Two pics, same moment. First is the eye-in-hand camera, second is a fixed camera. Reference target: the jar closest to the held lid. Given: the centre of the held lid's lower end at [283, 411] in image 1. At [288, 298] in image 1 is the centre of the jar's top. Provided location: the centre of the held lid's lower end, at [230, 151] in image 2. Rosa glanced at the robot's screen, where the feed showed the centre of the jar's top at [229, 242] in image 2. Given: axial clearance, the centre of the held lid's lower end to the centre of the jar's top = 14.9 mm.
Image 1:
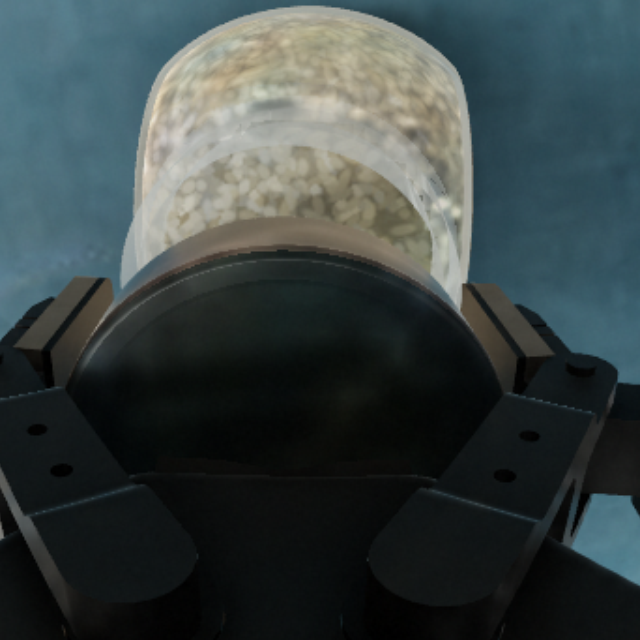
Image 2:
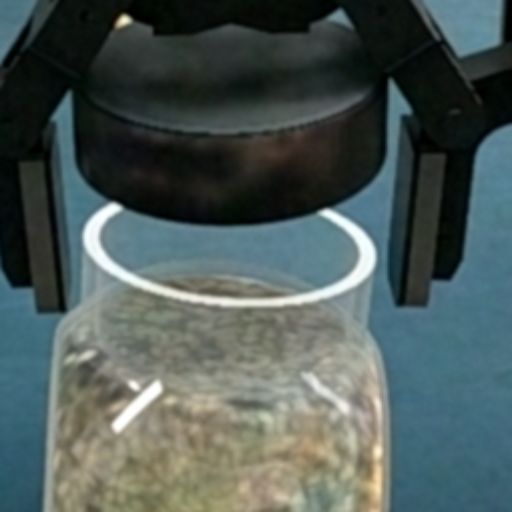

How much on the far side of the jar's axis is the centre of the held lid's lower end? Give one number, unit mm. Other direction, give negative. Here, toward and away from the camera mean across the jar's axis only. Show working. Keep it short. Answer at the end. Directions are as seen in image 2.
Image 2: leading end at [230, 151], jar at [229, 242]
Image 1: leading end at [283, 411], jar at [288, 298]
Let g be the gap along the axis, d the offset away from image 2's camera, and s the offset to the right in image 2
s ≈ -1.4 mm
In image 2 it looks 19.2 mm out along the axis: 0.92 g + 0.4 d = 19.2
In image 1 it looks 18.5 mm out along the axis: 0.41 g + 0.91 d + 0.1 s = 18.5
Solving: g = 14.9 mm, d = 13.8 mm
Answer: 13.8

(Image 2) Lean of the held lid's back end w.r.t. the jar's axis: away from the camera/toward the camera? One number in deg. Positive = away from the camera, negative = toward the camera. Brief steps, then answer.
If it were straight, the held lid would be seen about 69° from end-on
It's seen about 63° from end-on
Its back end leans 69 - 63 = 6° toward the camera, so its leading end points away from the camera
Answer: -6

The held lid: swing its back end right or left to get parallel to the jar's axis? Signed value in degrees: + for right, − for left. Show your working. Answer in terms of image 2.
Leading end at [230, 151]
10 mm back along its center line: [229, 108]
If it were straight, that would be at [233, 106]
The difference has a component of 4.0 px left
At about 4.82 px/mm, that's 4.0 / 4.82 = 0.8 mm
Its back end leans asin(0.8 / 10) = 5° that way, so its leading end points right
Answer: 5
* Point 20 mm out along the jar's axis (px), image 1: [277, 352]
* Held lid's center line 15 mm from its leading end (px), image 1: [284, 456]
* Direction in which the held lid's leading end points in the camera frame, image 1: [-0.05, -0.12, 0.99]
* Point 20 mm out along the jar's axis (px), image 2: [237, 152]
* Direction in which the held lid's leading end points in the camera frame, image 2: [0.03, 0.82, 0.57]
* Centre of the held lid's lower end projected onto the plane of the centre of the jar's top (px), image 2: [224, 216]
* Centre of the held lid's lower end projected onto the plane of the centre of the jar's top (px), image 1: [290, 367]

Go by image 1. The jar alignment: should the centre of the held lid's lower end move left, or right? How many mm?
Left, 2.6 mm

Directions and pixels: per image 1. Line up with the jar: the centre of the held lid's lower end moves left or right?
Left
